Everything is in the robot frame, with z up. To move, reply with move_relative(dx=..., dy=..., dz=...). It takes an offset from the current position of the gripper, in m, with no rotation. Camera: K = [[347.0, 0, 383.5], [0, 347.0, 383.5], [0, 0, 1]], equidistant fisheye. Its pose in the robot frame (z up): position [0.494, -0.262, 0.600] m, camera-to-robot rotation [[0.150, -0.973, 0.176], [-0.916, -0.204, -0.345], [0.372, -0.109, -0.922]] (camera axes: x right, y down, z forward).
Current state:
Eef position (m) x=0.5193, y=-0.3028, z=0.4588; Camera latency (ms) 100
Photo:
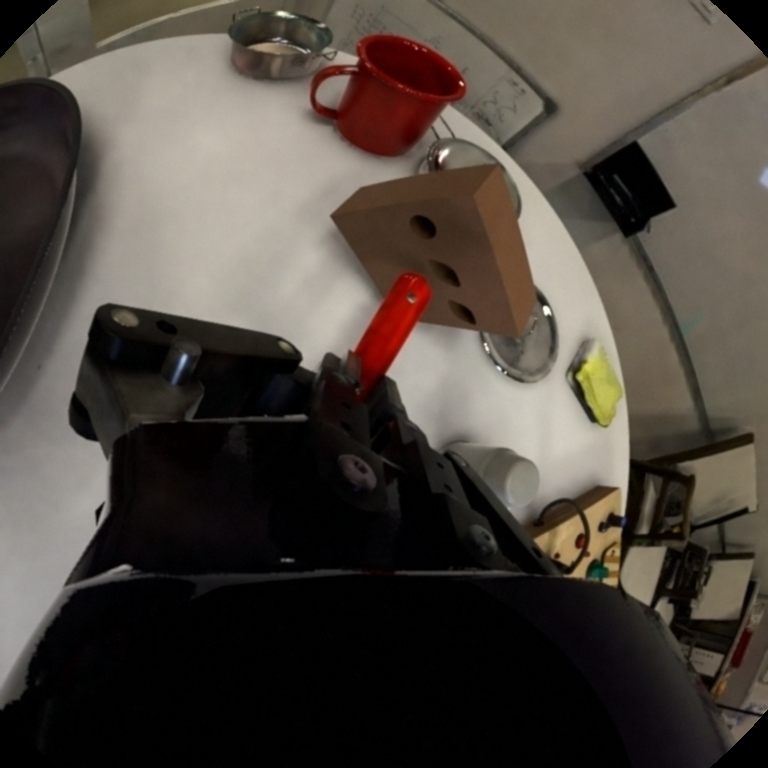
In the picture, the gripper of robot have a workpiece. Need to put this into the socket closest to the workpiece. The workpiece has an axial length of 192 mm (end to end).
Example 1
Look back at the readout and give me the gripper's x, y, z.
x=0.5193, y=-0.3028, z=0.4588

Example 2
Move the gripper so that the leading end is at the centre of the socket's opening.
move_relative(dx=0.0054, dy=-0.0115, dz=0.0034)
